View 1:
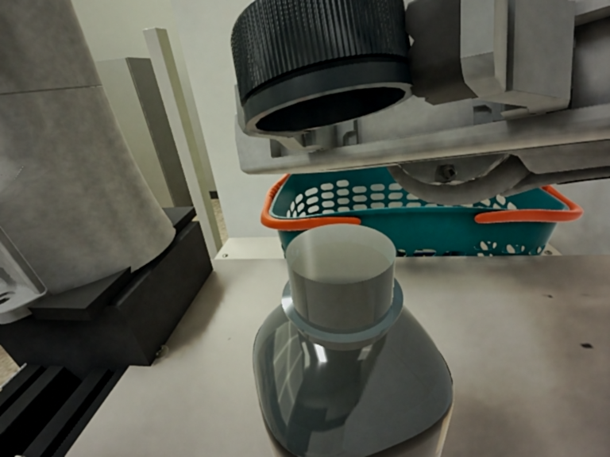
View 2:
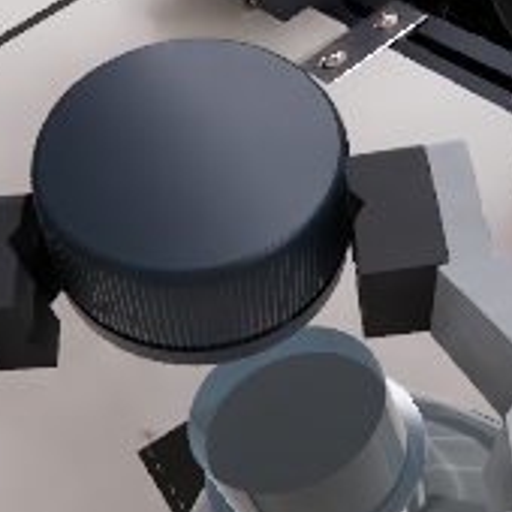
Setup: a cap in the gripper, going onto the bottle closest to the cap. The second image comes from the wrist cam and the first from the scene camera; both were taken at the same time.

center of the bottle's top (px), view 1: [339, 249]
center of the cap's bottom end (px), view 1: [328, 114]
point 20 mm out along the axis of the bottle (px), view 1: [336, 186]
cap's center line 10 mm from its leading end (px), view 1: [320, 69]
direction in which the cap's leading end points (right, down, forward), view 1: [0.19, 0.97, 0.17]
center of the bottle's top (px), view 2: [284, 405]
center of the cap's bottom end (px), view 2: [200, 235]
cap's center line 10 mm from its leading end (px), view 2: [193, 189]
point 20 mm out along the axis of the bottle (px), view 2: [244, 331]
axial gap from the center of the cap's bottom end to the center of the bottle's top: 39 mm
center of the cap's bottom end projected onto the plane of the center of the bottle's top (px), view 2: [285, 396]
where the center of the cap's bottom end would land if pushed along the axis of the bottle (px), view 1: [335, 251]
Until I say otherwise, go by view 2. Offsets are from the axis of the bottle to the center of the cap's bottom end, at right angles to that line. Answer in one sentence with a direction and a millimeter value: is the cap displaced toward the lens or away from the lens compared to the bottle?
It is displaced 2 mm away from the lens.
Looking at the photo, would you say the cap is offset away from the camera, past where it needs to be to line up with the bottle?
Yes
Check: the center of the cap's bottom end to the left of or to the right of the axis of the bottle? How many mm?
1 mm right
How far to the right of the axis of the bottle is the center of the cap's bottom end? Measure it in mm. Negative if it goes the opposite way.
1
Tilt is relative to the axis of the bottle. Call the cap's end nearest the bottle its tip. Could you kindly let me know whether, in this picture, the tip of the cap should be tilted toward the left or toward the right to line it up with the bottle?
The tip should be tilted toward the right.
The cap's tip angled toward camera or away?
away
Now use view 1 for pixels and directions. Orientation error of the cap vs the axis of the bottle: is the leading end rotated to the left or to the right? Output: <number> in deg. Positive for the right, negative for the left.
7
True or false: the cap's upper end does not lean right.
true
